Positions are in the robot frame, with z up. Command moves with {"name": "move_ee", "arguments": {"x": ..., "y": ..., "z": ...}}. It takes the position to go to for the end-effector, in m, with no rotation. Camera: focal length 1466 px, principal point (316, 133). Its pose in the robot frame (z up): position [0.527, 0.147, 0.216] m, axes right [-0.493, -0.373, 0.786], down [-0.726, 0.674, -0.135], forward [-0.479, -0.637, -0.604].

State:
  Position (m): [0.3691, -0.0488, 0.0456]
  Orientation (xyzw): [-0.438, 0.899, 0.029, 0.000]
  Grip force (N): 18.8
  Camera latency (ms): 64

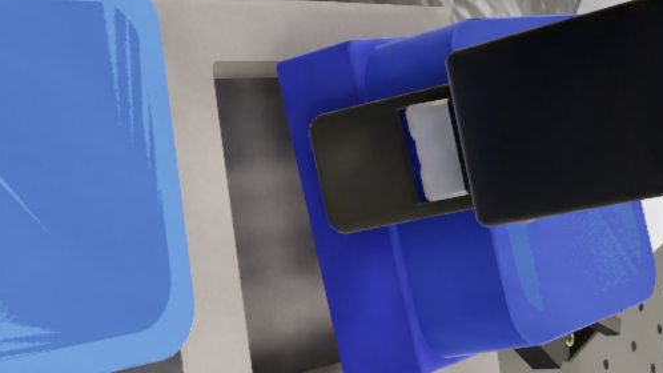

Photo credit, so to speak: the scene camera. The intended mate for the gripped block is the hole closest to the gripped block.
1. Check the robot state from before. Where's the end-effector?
[0.3691, -0.0488, 0.0456]
